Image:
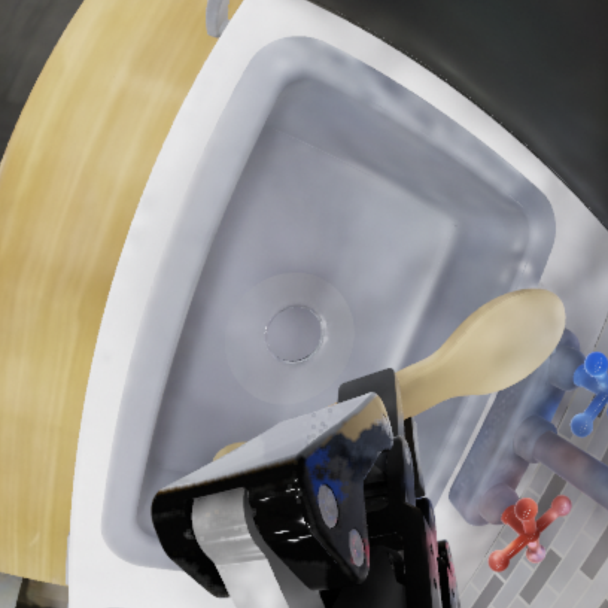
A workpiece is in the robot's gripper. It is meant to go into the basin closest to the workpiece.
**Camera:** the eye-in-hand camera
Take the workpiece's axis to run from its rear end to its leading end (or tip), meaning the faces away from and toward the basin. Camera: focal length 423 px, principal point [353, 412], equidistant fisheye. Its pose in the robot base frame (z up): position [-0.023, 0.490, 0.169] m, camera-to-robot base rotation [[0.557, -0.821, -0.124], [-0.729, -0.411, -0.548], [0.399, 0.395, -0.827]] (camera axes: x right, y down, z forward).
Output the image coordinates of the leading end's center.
[392, 392]
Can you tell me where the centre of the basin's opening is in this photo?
[350, 366]
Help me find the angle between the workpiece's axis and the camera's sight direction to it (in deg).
38
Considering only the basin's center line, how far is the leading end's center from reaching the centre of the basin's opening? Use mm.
35.6 mm
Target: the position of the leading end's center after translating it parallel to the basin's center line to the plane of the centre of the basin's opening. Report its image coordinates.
[354, 364]
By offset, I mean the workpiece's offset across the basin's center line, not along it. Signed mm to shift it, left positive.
2.3 mm
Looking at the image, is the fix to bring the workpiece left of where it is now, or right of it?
The fix is to bring it left.
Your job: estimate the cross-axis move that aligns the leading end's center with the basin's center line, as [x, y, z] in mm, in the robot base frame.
[-1.8, 1.6, 0.0]
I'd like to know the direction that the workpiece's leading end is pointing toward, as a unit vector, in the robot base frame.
[0.25, -0.03, -0.97]
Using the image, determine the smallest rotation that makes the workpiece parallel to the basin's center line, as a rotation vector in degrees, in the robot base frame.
[2, 14, 0]
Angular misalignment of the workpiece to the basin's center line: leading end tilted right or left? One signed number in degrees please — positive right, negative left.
+10
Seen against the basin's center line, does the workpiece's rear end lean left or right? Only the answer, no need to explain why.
left
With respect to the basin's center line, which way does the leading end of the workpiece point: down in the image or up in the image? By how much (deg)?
10° up
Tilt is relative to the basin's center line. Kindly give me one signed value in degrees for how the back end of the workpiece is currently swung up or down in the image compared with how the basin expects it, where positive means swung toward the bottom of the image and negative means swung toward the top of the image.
+10°
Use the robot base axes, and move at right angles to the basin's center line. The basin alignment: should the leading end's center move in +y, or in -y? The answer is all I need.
+y
